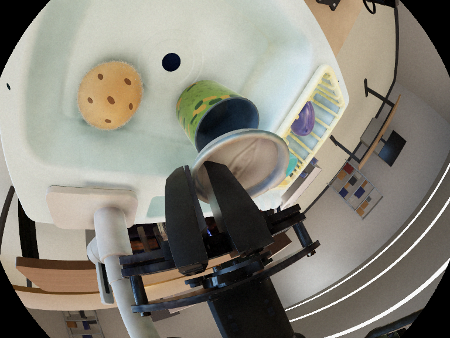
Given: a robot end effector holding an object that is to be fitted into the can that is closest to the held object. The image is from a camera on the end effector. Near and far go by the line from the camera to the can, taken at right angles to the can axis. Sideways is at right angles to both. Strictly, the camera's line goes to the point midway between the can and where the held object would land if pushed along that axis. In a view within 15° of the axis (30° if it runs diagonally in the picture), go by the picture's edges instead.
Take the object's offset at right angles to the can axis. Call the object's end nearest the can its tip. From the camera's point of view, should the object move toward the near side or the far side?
Toward the far side.

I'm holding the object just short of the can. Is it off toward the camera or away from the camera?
It's off toward the camera.

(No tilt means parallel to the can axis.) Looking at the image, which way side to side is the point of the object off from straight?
Right

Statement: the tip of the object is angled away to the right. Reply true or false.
true

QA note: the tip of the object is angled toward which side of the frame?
Right

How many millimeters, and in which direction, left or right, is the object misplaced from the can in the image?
12.3 mm, left
